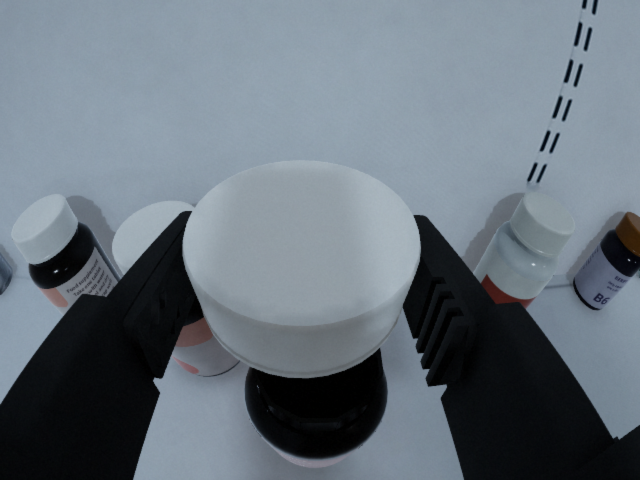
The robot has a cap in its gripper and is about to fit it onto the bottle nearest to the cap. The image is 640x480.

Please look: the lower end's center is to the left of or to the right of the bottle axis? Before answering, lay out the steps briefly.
Lower end at (301, 280), bottle at (317, 360)
Gap along the axis ≈ 33.5 mm
Pushed straight on, it lands at (303, 343)
Its miss has a component of 14.0 px left
Scale that way ≈ 3.14 px/mm
Offset = 14.0 / 3.14 = 4.5 mm
Answer: left
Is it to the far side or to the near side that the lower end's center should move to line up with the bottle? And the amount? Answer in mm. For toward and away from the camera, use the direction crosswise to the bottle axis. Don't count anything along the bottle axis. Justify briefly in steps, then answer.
Lower end at (301, 280), bottle at (317, 360)
Gap along the axis ≈ 33.5 mm
Pushed straight on, it lands at (303, 343)
Its miss has a component of 16.8 px to the far side
Scale that way ≈ 2.8 px/mm
Offset = 16.8 / 2.8 = 6.0 mm
Answer: near side, 6.0 mm
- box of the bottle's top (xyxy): [252, 306, 382, 423]
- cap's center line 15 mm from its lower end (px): (301, 234)
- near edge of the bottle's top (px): (318, 424)
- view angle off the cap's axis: 38 deg
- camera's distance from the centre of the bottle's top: 9.8 cm
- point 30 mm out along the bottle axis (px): (320, 310)
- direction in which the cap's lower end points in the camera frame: [-0.04, 0.71, 0.70]
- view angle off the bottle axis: 23 deg
